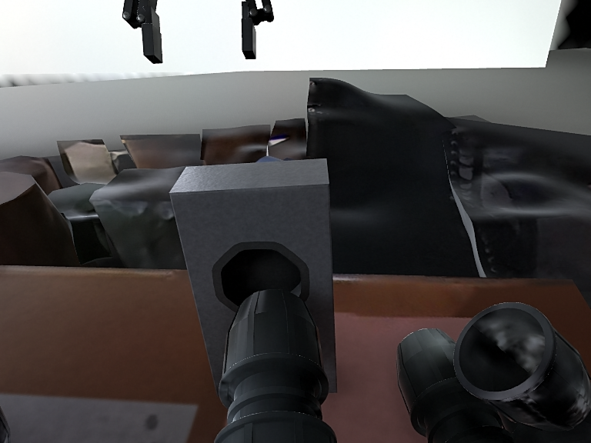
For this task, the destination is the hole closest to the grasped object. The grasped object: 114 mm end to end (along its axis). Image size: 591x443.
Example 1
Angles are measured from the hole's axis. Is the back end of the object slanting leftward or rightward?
It slants rightward.
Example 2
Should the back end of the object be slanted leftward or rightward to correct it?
It should be slanted leftward.
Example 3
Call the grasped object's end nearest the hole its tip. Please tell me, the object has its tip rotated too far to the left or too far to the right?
Too far to the left.
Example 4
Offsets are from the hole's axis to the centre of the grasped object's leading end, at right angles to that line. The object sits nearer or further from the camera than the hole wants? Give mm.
Further, 10.3 mm.
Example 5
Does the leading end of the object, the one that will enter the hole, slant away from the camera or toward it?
toward
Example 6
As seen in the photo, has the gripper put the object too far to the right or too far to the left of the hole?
It has put it too far to the right.
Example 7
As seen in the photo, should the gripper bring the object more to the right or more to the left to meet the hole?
It should bring it more to the left.
